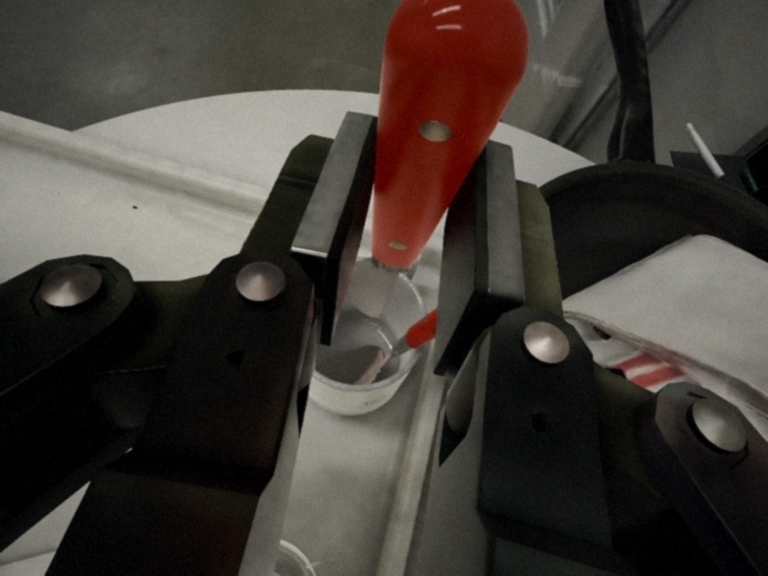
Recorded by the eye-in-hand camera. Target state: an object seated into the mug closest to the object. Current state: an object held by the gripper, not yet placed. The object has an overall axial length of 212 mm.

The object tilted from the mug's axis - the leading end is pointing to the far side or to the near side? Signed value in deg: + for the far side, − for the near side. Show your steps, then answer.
If it were straight, the object would be seen about 20° from end-on
It's seen about 10° from end-on
Its top leans 20 - 10 = 10° to the near side, so its leading end points to the far side
Answer: 10
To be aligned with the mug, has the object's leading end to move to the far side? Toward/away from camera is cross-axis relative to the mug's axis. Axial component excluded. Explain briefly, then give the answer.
Leading end at (370, 315), mug at (358, 319)
Gap along the axis ≈ 14.4 mm
Pushed straight in, it lands at (368, 323)
Its miss has a component of 2.4 px to the near side
Scale that way ≈ 1.65 px/mm
Offset = 2.4 / 1.65 = 1.5 mm
Answer: yes
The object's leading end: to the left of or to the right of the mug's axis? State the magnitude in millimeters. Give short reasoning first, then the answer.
Leading end at (370, 315), mug at (358, 319)
Gap along the axis ≈ 14.4 mm
Pushed straight in, it lands at (368, 323)
Its miss has a component of 10.7 px right
Scale that way ≈ 1.75 px/mm
Offset = 10.7 / 1.75 = 6.1 mm
Answer: right, 6.1 mm
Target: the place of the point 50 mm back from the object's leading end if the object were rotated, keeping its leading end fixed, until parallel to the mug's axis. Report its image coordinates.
(379, 277)
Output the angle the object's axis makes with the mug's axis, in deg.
11°
